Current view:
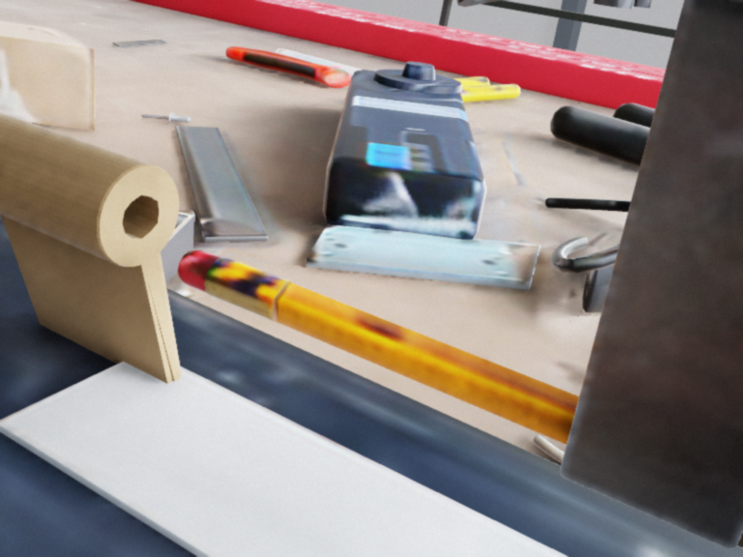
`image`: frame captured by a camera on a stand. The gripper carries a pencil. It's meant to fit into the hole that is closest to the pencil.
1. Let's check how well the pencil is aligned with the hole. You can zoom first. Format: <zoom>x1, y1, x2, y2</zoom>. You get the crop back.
<zoom>60, 150, 290, 380</zoom>
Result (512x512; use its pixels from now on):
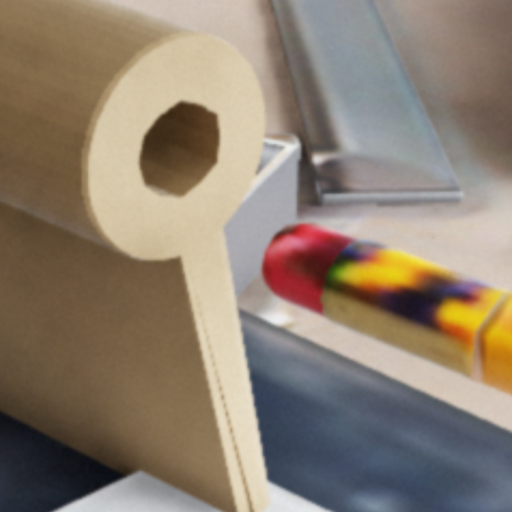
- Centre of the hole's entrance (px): (181, 149)
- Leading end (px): (285, 255)
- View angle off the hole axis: 47°
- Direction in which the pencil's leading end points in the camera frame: [-0.86, -0.31, 0.41]
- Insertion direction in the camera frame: [-0.85, -0.31, 0.43]
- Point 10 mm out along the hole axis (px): (264, 182)
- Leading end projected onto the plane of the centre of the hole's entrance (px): (184, 214)
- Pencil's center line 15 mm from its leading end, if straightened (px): (419, 310)

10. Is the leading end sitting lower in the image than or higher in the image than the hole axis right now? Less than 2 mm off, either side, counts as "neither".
Lower

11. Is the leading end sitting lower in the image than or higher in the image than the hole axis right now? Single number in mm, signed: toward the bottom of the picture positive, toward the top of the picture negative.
5

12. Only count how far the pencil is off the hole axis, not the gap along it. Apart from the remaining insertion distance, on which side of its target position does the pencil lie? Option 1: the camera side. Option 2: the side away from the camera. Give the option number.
2

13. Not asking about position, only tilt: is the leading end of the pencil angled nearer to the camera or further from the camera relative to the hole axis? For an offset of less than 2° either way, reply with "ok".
ok

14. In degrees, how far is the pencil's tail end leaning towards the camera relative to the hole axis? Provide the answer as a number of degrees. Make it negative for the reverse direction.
-1
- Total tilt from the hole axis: 1°
